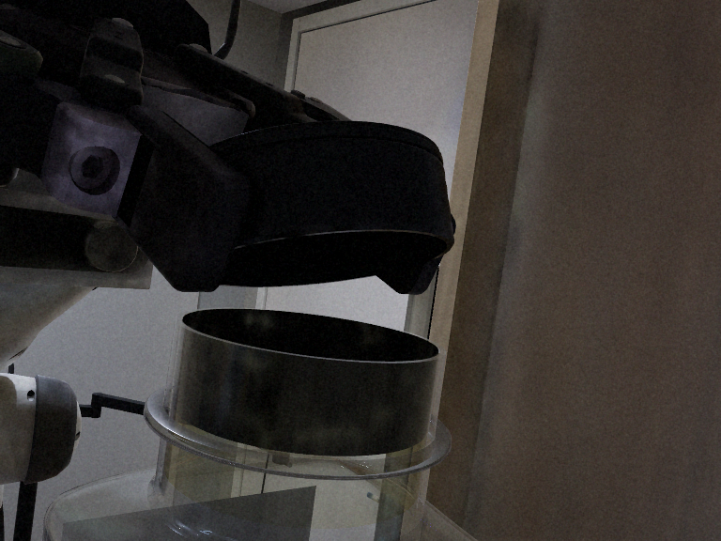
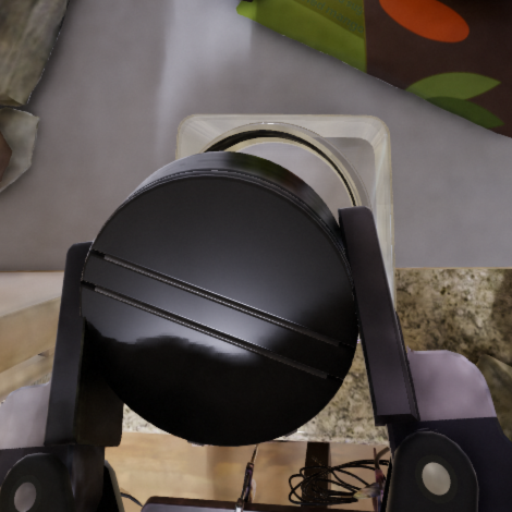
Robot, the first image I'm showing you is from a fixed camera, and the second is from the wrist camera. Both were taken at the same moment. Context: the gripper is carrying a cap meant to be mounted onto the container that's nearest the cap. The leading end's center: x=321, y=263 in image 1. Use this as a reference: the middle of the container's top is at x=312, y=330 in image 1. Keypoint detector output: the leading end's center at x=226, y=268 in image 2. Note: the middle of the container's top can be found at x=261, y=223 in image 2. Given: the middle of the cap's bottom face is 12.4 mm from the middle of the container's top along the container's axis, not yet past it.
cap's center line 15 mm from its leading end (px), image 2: x=216, y=302
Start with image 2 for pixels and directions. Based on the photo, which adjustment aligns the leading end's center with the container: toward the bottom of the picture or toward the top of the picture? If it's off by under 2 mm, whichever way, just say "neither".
up
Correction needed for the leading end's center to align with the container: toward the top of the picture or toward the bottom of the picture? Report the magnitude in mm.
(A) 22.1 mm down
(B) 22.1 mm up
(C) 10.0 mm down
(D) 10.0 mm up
D
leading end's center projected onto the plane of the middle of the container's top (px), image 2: x=235, y=263
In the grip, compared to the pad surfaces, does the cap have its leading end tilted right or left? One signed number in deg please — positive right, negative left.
0
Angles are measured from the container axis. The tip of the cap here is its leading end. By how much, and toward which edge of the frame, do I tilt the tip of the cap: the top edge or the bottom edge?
19° toward the bottom edge
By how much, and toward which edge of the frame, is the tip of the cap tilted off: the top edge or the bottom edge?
19° toward the top edge
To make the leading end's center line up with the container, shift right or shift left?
right
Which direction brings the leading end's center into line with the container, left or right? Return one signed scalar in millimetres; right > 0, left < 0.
7.0
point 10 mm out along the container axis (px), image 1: x=319, y=279
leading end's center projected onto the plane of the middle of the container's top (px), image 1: x=313, y=321
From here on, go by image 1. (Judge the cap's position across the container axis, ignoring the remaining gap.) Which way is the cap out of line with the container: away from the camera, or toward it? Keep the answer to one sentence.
It is out of line away from the camera.
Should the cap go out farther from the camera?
No
